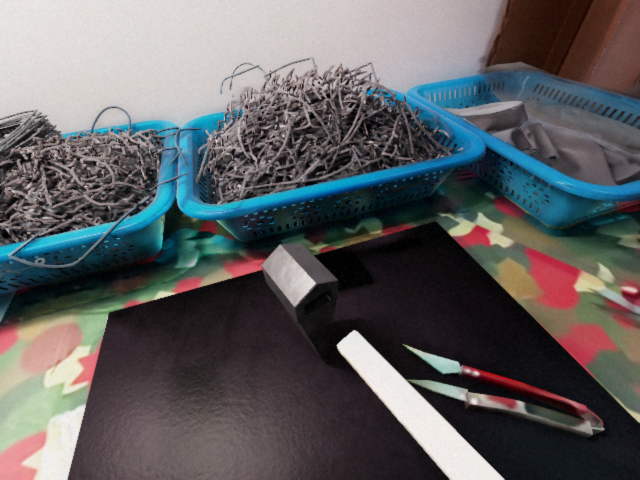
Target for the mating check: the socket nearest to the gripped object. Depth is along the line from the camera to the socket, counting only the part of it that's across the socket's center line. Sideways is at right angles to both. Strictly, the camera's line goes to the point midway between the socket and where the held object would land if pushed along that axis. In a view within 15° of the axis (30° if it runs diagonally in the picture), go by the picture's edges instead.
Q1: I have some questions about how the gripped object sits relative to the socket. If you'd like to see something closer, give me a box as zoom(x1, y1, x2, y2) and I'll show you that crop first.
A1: zoom(270, 260, 430, 420)
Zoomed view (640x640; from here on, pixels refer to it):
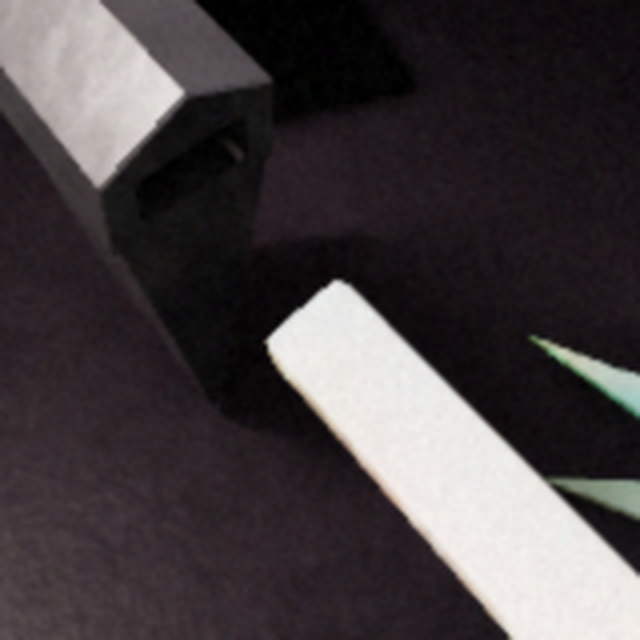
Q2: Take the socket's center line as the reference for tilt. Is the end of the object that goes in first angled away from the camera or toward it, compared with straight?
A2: away
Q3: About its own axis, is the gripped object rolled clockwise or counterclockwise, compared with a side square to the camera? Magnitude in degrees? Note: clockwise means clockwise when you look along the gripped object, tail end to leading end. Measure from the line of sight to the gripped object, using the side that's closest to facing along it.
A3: clockwise, 11°
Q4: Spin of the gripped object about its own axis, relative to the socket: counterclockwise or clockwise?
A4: counterclockwise
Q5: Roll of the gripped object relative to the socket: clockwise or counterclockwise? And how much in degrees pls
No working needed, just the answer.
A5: counterclockwise, 9°
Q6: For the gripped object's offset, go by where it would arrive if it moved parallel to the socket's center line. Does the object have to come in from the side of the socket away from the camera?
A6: Yes
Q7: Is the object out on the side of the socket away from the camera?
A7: Yes
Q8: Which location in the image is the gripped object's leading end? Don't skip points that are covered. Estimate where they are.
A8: [303, 315]
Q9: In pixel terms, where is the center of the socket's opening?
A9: [193, 169]
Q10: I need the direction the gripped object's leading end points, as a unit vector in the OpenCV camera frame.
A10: [-0.56, -0.43, 0.71]
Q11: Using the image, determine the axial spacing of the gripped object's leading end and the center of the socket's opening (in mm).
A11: 21.1 mm
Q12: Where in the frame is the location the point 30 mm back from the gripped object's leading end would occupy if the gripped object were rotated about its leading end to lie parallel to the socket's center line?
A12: [497, 540]
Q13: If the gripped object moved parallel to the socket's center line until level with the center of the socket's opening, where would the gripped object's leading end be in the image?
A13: [195, 191]
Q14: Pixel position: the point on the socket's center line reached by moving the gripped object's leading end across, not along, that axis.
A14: [304, 295]
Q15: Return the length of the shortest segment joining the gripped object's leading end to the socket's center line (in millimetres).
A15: 4.8 mm
